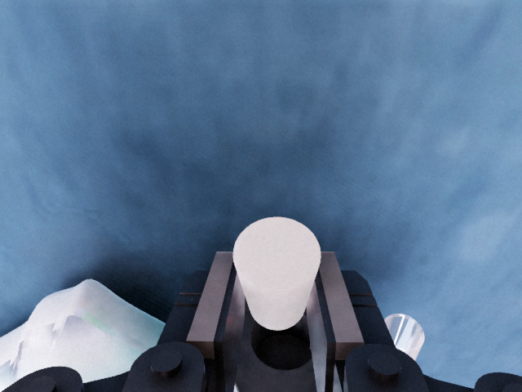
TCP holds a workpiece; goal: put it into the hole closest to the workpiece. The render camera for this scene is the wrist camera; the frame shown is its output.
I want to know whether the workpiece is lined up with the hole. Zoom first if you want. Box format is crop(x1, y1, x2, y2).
crop(180, 142, 430, 392)
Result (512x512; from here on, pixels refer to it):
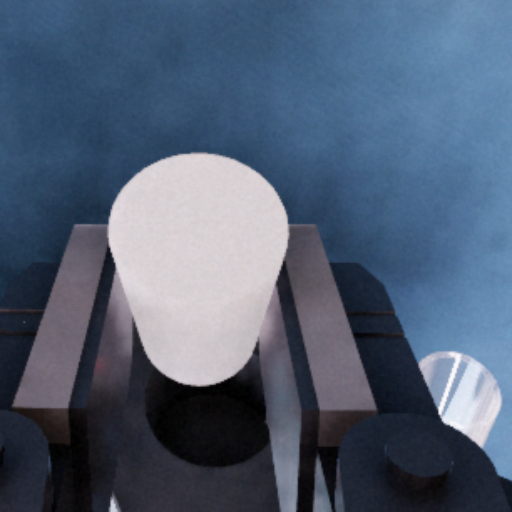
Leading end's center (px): (198, 330)
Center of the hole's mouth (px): (213, 399)
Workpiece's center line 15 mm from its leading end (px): (198, 276)
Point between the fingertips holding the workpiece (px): (195, 315)
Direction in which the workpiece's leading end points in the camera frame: [0.04, 0.65, 0.76]
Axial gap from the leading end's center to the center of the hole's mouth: 20 mm
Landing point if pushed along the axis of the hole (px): (199, 409)
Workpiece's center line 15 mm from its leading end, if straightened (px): (197, 258)
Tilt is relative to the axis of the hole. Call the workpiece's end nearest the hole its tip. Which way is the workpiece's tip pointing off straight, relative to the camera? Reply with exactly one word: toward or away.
away
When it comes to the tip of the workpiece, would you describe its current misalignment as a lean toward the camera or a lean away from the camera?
Away
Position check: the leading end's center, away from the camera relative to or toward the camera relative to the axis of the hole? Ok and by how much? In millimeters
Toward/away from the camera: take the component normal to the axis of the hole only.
2 mm toward
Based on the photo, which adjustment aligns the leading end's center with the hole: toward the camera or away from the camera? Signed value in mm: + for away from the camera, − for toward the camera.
2
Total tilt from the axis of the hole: 10 deg
